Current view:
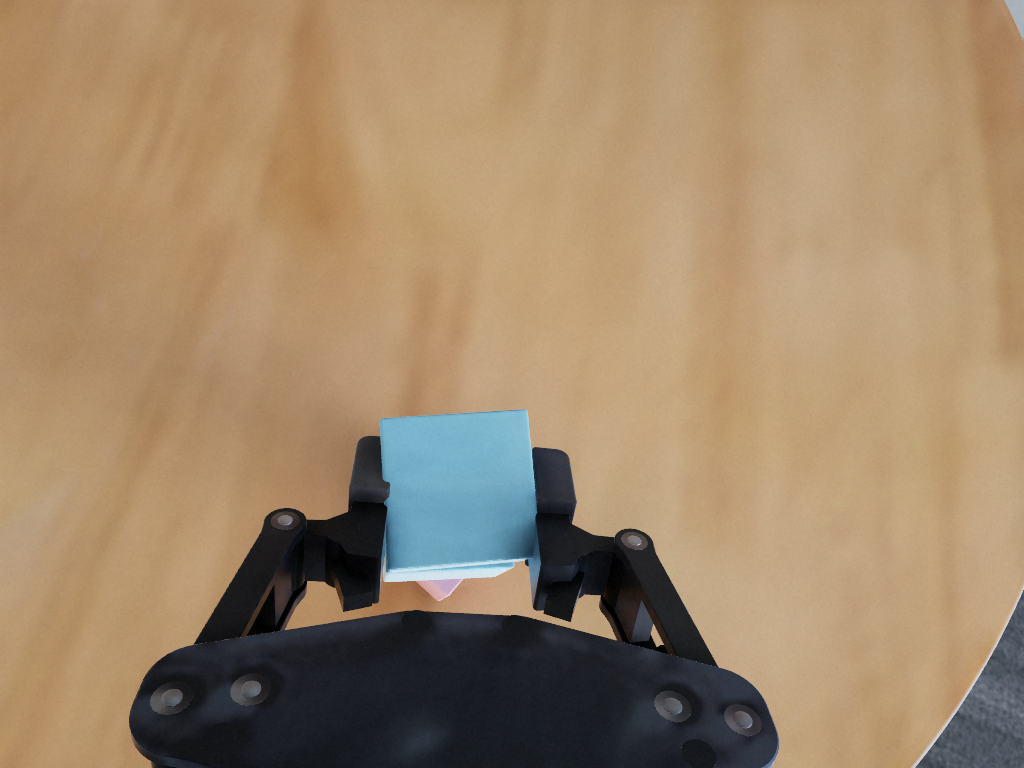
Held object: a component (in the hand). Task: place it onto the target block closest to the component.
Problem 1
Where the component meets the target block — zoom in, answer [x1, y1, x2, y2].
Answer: [280, 350, 560, 630]
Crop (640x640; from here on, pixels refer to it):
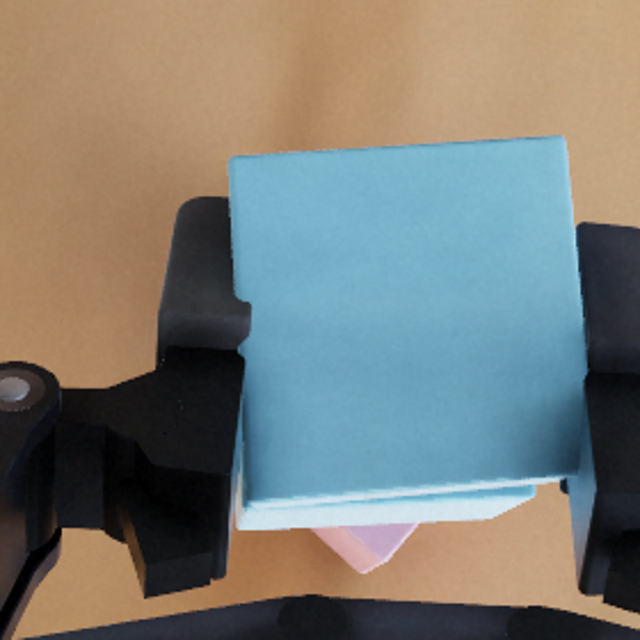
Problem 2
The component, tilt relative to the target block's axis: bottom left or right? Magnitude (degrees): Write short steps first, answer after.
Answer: Bottom at [392, 346]
30 mm back along its center line: [411, 313]
If it were straight, that would be at [426, 291]
The difference has a component of 14.4 px left
At about 11.47 px/mm, that's 14.4 / 11.47 = 1.3 mm
Its top leans asin(1.3 / 30) = 2° that way, so its bottom points right
Final answer: right, 2 deg
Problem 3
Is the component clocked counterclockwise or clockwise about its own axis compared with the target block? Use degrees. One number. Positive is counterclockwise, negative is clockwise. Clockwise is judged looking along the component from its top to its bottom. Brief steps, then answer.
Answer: Across its bottom, its midline runs from [243, 357] to [538, 334]
Matched to the target block, that would run from [242, 351] to [538, 340]
So it's rolled about 2° counterclockwise
Final answer: 2
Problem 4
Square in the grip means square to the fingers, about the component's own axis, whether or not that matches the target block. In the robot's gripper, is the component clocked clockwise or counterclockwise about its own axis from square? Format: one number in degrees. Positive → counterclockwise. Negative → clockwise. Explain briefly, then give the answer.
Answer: Across its bottom, its midline runs from [243, 357] to [538, 334]
Square in the fingers, that would run from [243, 336] to [538, 355]
So it's rolled about 8° counterclockwise
Final answer: 8
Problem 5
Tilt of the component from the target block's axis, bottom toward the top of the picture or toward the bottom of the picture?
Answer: up
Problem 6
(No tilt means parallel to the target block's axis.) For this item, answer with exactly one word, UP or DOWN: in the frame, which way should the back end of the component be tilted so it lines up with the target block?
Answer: UP
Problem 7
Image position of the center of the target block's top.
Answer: [386, 356]
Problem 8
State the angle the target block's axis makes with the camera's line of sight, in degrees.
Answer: 10 deg
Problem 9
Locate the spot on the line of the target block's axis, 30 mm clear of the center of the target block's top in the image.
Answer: [419, 304]
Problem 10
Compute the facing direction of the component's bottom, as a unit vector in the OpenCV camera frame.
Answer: [-0.13, 0.23, 0.96]
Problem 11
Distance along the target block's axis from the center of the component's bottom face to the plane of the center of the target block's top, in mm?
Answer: Hard to tell when looking along the axis: roughly 0 to 9 mm. A look from the side would help.
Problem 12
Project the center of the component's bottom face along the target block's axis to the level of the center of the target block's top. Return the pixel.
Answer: [387, 353]
